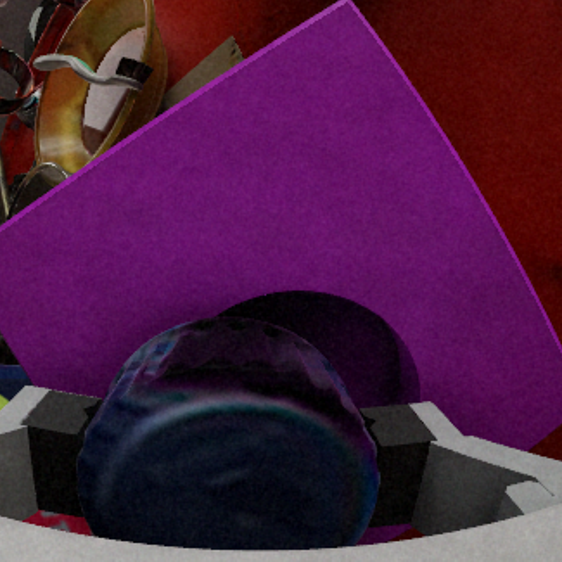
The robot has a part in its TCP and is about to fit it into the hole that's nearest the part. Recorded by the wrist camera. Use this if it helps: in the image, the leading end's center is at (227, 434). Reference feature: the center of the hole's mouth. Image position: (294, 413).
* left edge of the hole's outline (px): (165, 407)
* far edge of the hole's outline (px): (287, 512)
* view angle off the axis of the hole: 26°
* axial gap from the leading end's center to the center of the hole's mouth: 3.3 mm
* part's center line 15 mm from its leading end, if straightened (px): (220, 474)
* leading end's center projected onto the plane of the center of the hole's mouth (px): (229, 427)
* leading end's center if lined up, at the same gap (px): (295, 420)
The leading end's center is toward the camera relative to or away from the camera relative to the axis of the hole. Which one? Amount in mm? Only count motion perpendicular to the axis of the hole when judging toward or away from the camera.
away, 3.6 mm
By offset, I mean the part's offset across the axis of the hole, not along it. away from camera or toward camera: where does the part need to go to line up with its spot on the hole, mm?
toward camera, 3.6 mm
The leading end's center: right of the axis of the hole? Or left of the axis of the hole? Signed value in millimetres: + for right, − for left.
-12.8
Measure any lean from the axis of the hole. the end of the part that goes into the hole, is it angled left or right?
left
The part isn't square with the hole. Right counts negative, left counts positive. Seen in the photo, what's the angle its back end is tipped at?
-5°
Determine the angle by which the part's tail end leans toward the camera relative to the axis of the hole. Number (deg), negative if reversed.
4
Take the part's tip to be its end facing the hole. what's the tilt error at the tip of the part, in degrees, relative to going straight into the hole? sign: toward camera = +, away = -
-4°
